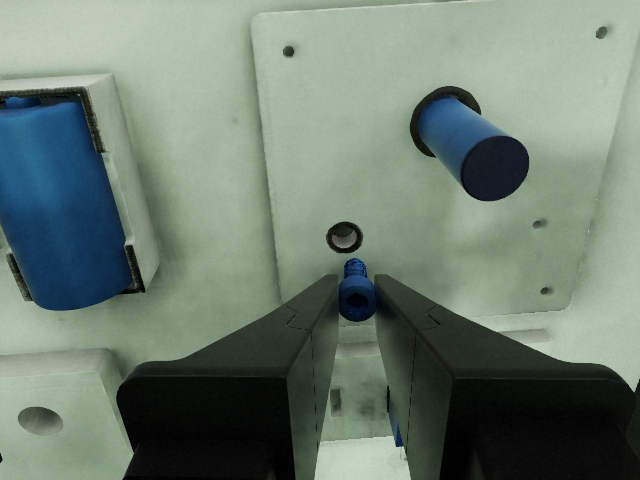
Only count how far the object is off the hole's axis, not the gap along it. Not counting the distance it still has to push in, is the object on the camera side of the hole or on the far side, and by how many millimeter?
On the far side, 12 mm.
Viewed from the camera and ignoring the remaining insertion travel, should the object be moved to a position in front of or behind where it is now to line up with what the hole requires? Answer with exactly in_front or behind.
in_front
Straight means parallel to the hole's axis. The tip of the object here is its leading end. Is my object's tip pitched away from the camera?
Yes.
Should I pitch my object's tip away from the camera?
No.
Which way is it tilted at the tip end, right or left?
right
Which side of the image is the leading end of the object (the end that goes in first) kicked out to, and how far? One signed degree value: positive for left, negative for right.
-3°
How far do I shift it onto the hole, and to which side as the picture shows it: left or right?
1 mm to the left
